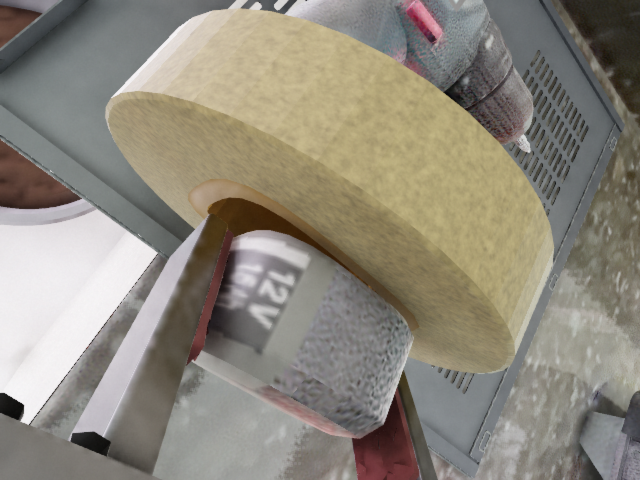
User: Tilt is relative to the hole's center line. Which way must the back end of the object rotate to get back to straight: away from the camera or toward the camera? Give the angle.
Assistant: Away from the camera, 6°
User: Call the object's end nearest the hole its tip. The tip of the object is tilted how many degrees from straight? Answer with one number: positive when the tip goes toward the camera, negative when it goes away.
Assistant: -6°
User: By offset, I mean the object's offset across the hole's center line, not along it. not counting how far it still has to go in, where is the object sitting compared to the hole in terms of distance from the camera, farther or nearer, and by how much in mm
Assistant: nearer, 3.4 mm
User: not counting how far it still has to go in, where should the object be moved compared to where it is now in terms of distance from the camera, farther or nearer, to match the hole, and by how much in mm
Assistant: farther, 3.4 mm
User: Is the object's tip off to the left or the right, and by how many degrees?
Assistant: The left, 4°
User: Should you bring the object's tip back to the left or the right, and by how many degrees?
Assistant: The right, 4°
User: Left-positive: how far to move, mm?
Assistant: 8.3 mm
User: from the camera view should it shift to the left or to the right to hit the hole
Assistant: to the left
